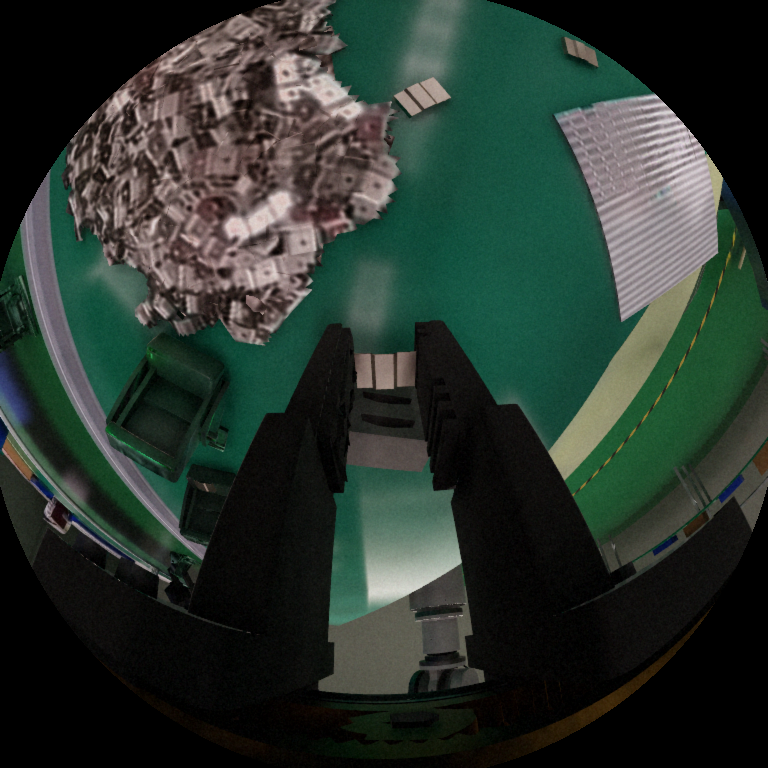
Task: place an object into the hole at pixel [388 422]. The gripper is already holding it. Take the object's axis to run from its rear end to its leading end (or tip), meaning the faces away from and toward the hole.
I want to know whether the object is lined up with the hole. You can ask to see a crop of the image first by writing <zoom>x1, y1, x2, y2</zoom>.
<zoom>280, 340, 430, 490</zoom>
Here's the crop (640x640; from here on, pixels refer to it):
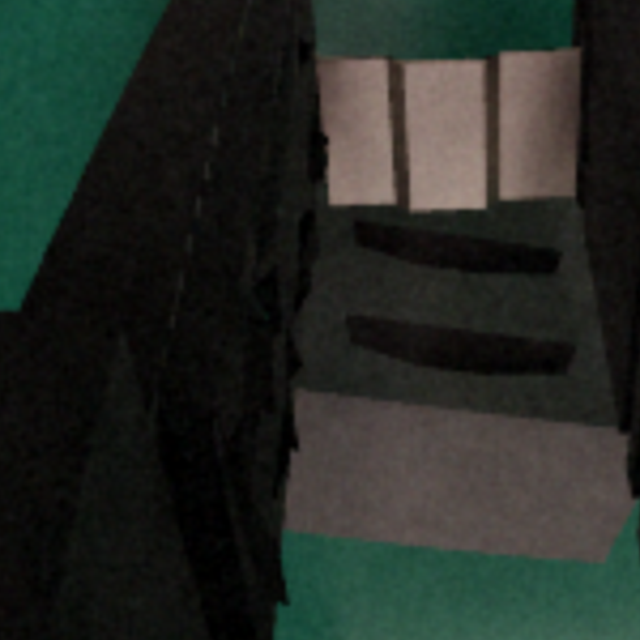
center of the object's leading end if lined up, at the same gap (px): (524, 150)

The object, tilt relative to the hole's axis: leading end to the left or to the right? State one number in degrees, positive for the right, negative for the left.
+14
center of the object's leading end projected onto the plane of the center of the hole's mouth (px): (403, 401)

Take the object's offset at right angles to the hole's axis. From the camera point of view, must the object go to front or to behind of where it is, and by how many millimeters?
To behind, 7.0 mm

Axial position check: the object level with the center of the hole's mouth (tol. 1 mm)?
no
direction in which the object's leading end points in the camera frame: [0.03, 0.83, 0.55]
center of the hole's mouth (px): (463, 350)
